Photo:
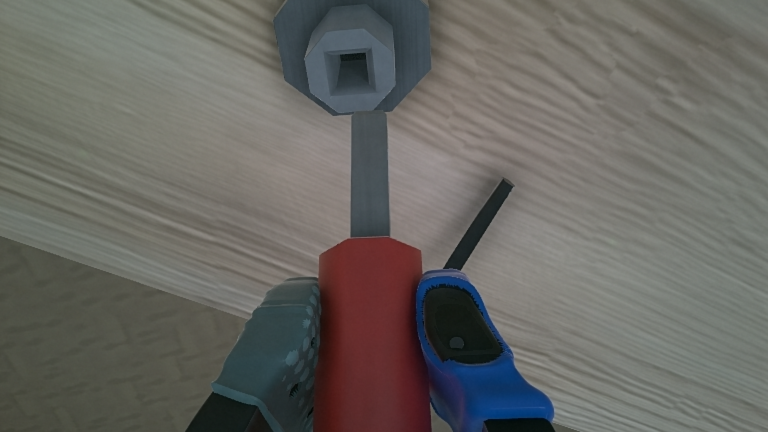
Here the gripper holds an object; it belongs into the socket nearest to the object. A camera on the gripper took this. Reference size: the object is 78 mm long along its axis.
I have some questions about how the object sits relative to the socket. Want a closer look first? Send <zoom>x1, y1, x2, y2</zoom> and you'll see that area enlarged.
<zoom>210, 0, 550, 340</zoom>
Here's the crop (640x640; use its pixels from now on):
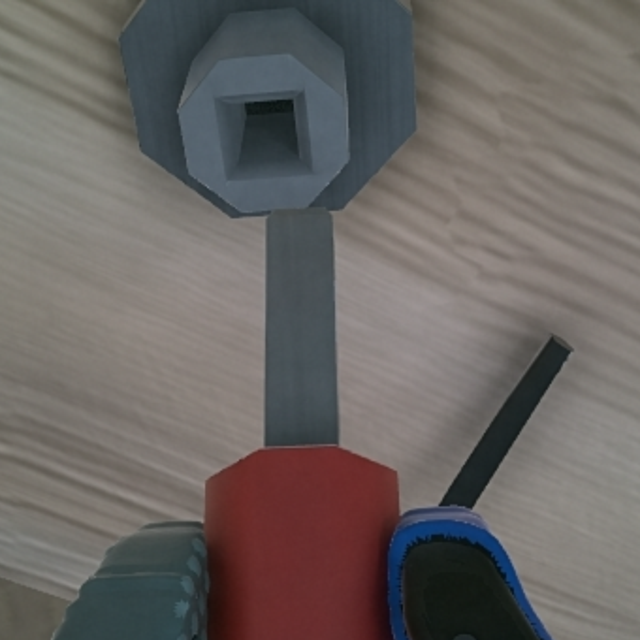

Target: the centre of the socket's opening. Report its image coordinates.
(264, 136)

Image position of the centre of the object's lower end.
(300, 222)

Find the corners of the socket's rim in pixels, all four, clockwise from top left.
(217, 100), (301, 93), (309, 171), (229, 177)

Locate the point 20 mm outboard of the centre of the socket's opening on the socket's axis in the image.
(256, 198)

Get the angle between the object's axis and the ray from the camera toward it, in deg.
51 deg

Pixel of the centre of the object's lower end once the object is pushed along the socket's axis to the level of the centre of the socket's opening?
(307, 103)

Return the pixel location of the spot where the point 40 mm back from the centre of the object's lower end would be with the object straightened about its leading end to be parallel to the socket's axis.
(288, 434)

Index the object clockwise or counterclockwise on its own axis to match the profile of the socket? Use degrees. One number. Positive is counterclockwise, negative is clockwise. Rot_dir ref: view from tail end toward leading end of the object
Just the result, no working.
2

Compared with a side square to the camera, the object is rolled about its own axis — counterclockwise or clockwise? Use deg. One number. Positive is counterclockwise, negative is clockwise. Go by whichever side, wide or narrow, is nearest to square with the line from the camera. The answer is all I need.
4

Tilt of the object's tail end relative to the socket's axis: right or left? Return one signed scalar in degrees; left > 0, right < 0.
-4

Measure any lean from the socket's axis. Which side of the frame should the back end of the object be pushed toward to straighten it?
Left

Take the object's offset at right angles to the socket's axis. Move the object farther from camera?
Yes

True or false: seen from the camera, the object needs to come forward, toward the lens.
False

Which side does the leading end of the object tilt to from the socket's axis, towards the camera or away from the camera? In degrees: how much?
Towards, 23 deg

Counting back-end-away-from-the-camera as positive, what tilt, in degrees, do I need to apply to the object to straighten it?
-23 degrees

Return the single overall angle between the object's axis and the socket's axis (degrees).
23 deg
